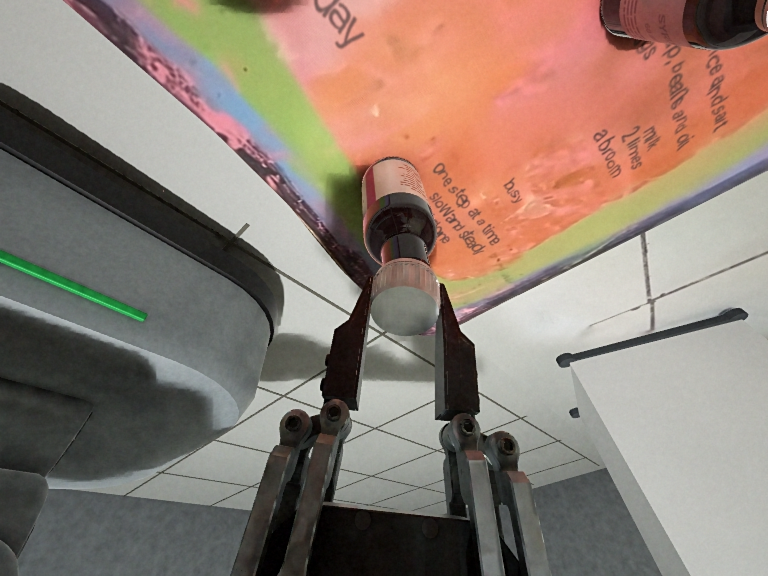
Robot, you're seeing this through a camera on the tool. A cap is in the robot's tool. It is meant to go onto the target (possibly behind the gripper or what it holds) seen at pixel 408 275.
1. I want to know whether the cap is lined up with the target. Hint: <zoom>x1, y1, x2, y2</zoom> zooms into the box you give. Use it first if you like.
<zoom>330, 220, 450, 340</zoom>
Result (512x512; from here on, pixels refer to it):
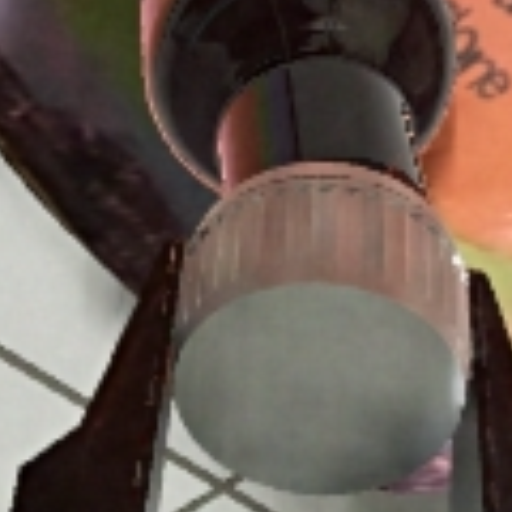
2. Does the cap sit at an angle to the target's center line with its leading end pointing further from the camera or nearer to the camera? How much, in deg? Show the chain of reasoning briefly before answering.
If it were straight, the cap would be seen about 44° from end-on
It's seen about 38° from end-on
Its rear end leans 44 - 38 = 6° nearer to the camera, so its leading end points further from the camera
Answer: Further, 6°
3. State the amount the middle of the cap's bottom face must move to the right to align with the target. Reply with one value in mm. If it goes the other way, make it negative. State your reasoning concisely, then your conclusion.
Leading end at (322, 273), target at (333, 238)
Gap along the axis ≈ 5.9 mm
Pushed straight on, it lands at (317, 240)
Its miss has a component of 16.0 px to the left
Scale that way ≈ 8.37 px/mm
Offset = 16.0 / 8.37 = 1.9 mm
Answer: +1.9
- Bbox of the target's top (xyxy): [232, 158, 434, 310]
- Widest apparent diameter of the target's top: 205 px
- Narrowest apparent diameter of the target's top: 151 px
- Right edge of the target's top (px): (435, 219)
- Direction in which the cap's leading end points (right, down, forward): [0.08, -0.63, 0.78]
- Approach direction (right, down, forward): [-0.07, -0.69, 0.72]
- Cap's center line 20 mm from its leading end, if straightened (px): (345, 401)
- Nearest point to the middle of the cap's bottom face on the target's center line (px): (339, 271)
